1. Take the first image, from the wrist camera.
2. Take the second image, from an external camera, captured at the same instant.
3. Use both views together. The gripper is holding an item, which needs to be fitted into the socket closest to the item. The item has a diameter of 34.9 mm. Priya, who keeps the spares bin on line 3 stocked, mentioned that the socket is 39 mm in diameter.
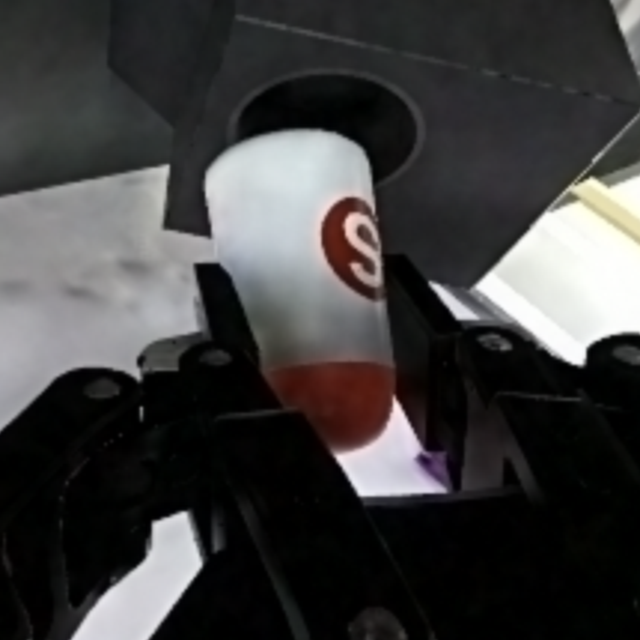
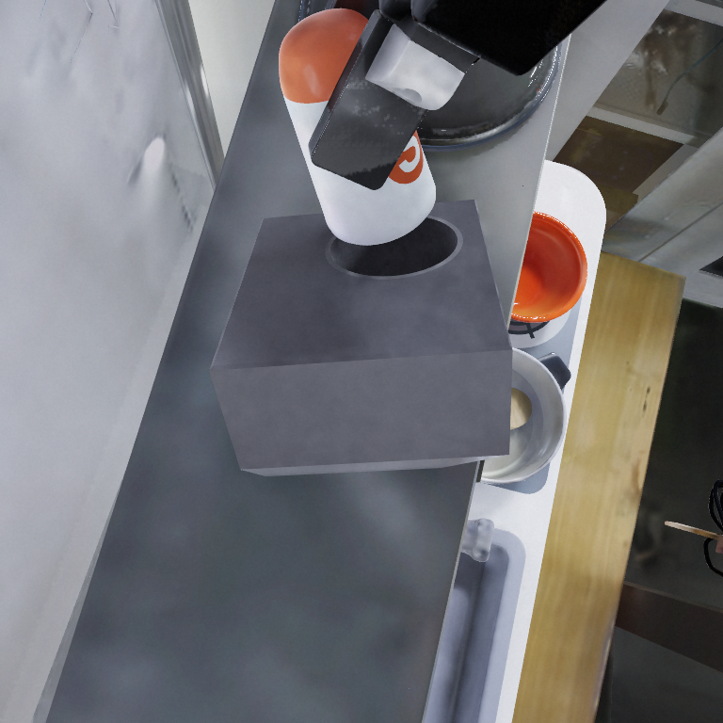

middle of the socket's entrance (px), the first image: [323, 139]
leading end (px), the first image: [283, 163]
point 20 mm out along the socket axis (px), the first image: [325, 212]
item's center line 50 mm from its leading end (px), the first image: [318, 400]
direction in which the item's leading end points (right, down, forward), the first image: [-0.06, -0.89, 0.45]
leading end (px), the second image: [383, 212]
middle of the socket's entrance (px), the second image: [393, 243]
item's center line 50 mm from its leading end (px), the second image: [330, 58]
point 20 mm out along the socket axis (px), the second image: [387, 181]
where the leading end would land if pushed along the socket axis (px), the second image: [385, 232]
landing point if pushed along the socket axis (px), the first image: [284, 139]
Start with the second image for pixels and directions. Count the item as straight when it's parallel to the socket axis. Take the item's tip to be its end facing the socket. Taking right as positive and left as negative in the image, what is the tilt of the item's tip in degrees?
11°
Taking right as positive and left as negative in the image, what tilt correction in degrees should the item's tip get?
-11°
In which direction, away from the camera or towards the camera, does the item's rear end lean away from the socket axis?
towards
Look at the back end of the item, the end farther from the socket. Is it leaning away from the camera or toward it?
Toward it
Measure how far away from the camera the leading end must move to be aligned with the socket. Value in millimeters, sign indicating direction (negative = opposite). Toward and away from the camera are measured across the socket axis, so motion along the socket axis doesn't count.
-8.3
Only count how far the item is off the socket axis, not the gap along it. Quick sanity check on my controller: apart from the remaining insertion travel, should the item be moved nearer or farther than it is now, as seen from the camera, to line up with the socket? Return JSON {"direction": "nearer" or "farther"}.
{"direction": "nearer"}
